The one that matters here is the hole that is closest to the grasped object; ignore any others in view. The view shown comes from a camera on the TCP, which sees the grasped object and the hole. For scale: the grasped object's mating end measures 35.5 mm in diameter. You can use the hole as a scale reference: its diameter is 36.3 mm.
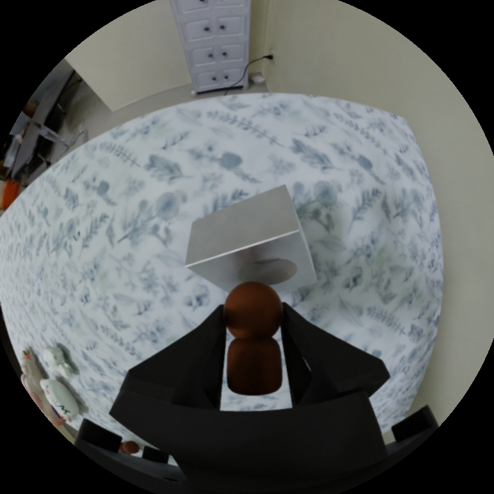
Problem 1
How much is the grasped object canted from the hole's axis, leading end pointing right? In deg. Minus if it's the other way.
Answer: 2.1
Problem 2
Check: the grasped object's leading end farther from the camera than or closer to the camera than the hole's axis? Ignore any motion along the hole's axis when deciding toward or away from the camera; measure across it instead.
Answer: Farther
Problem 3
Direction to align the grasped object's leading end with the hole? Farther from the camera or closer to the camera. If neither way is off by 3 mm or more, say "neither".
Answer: Closer
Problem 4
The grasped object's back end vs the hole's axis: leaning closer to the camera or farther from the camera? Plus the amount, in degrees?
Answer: 7.7° farther
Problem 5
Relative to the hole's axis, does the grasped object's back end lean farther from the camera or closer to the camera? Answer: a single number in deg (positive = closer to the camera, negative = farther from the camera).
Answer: -7.7
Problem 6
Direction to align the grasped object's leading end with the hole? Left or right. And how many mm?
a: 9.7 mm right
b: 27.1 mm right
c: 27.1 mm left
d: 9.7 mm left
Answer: a
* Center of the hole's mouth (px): [267, 273]
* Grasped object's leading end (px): [252, 281]
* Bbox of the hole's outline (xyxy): [237, 258, 297, 285]
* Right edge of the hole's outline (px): [297, 270]
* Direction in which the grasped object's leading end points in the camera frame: [-0.02, -0.89, 0.46]
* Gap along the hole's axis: 1.3 mm
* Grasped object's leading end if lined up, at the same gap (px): [267, 275]
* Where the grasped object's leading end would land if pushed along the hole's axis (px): [252, 279]
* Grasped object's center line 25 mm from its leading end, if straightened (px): [254, 320]
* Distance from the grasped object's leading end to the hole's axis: 11.8 mm
